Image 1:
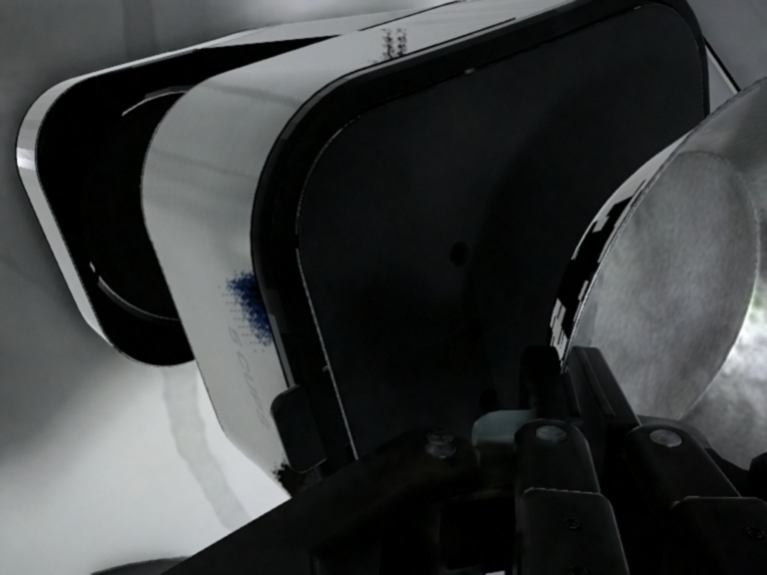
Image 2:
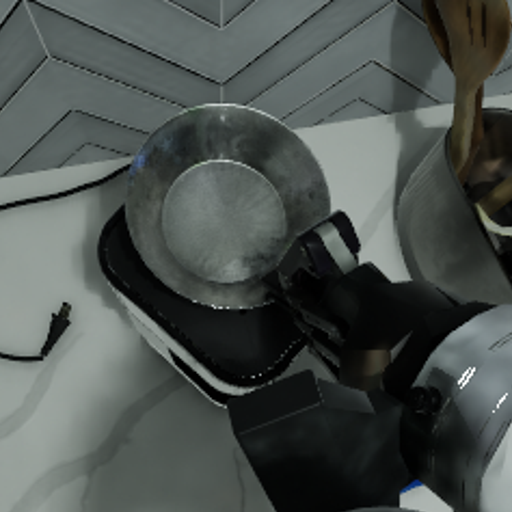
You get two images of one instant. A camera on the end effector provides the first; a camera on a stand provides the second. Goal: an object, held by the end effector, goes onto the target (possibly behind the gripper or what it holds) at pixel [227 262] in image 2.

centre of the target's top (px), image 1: (553, 270)
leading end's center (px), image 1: (655, 305)
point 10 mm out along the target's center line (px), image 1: (582, 276)
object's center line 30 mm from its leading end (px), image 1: (758, 345)
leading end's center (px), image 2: (223, 222)
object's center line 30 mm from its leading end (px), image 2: (229, 204)
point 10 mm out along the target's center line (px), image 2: (227, 257)
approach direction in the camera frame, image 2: [0.01, 0.07, 1.00]
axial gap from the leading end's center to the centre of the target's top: 20.8 mm
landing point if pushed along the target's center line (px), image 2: (223, 233)
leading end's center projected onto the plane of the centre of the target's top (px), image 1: (594, 290)
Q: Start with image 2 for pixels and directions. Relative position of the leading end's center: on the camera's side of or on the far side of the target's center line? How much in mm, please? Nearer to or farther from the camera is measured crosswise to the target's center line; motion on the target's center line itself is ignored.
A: far side, 20.9 mm
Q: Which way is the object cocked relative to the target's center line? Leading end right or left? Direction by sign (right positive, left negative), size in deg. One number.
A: -6
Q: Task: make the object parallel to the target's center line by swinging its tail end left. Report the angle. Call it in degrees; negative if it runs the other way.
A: +6
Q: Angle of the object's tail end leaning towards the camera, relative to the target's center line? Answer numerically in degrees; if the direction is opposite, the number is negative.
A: -1
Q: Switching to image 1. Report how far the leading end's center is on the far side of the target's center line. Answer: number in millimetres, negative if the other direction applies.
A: +20.9
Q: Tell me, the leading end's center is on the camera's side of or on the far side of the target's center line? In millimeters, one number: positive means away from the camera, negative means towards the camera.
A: +20.9
